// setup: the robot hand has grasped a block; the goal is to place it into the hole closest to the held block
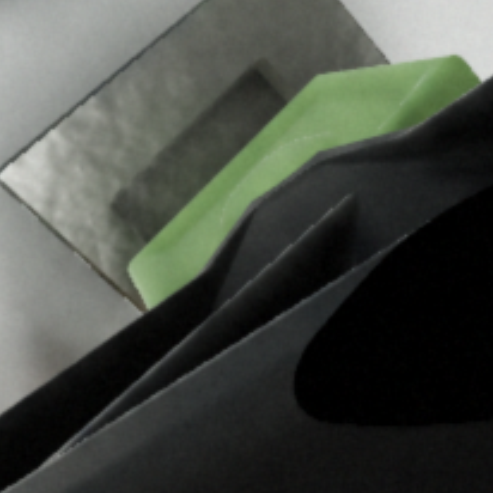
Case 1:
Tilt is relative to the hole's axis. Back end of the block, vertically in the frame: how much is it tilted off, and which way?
6°, down
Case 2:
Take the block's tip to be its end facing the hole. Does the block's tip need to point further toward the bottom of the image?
Yes
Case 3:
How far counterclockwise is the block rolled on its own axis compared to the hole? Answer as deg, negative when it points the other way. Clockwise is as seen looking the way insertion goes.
+1
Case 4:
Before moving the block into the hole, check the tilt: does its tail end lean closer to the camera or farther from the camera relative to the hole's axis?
Closer
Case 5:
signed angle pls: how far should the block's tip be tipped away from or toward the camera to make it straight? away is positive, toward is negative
-3°
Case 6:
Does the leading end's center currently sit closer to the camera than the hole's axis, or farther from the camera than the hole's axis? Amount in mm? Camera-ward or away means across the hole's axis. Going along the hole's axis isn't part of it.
Closer, 0.9 mm
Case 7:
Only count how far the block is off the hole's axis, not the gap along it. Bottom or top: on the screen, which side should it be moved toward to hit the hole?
top
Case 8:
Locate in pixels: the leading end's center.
(314, 247)
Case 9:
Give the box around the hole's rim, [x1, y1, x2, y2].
[104, 53, 384, 350]
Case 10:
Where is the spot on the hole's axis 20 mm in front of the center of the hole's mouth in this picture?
(292, 198)
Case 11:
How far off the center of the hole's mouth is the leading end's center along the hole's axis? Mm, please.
37.4 mm
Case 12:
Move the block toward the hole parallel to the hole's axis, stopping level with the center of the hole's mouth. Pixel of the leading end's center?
(252, 234)
